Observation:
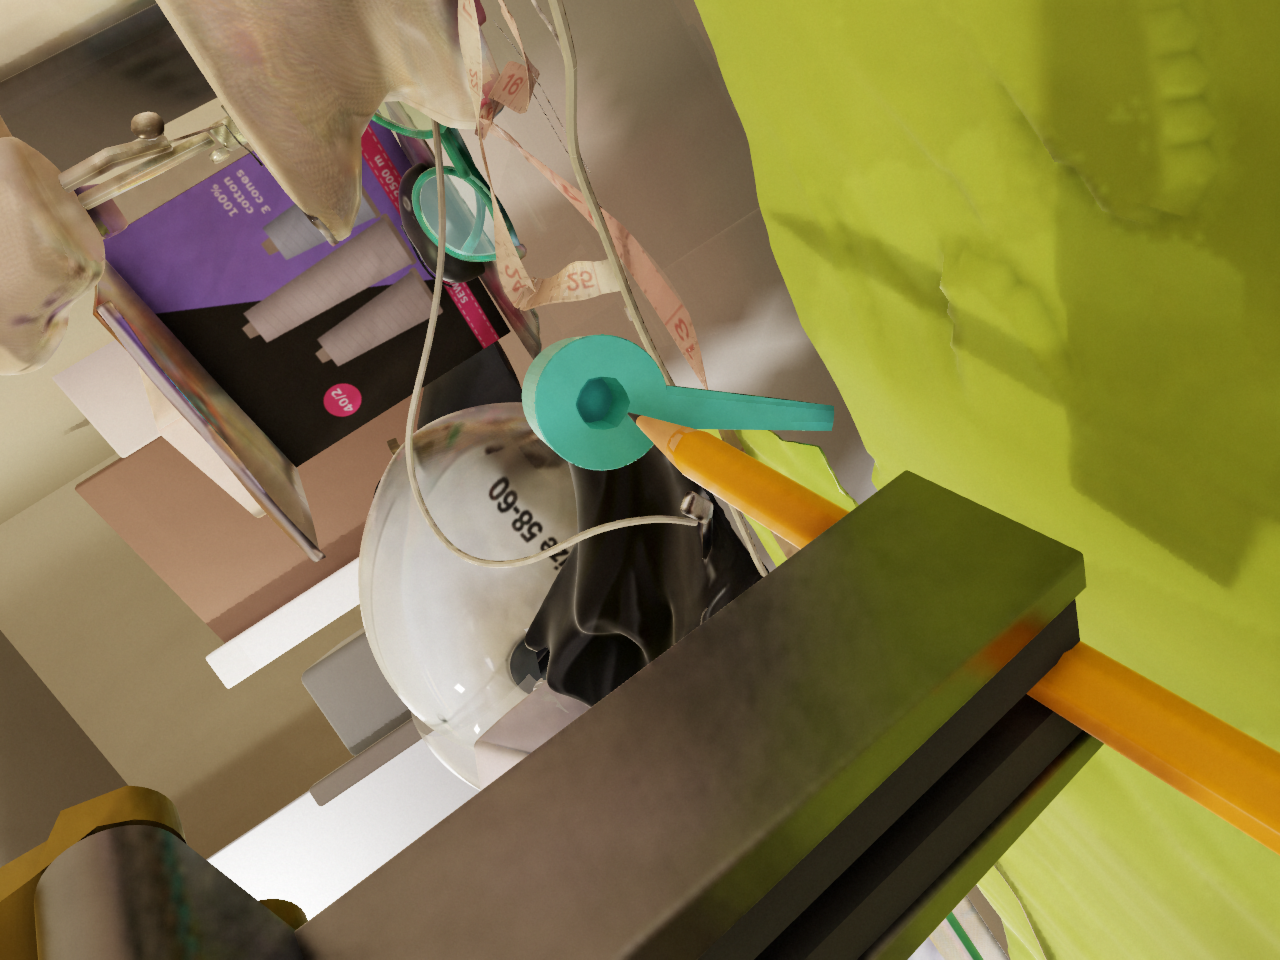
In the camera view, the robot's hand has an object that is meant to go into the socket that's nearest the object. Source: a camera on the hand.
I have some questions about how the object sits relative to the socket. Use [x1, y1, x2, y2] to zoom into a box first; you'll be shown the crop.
[510, 350, 720, 560]
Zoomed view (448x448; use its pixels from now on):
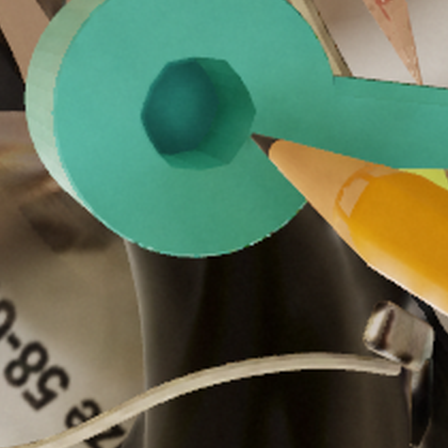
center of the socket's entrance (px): (198, 113)
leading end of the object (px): (253, 135)
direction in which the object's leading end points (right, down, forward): [-0.53, -0.37, 0.76]

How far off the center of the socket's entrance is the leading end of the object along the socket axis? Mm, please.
Hard to tell when looking along the axis: probably 14 to 33 mm. A side view would settle it.
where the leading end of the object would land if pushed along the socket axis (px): (195, 116)
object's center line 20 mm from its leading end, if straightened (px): (310, 154)

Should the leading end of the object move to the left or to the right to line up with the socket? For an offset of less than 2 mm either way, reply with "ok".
ok

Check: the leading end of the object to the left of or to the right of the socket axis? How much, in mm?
left, 0.3 mm

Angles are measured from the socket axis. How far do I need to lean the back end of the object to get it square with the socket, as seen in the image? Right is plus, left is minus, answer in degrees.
-21°

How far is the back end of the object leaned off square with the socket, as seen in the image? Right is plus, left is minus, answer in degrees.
21°

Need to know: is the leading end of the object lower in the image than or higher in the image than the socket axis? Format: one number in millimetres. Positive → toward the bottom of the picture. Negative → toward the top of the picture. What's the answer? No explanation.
0.3

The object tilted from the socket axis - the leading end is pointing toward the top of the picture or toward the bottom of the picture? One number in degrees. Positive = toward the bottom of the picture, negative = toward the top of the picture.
-15
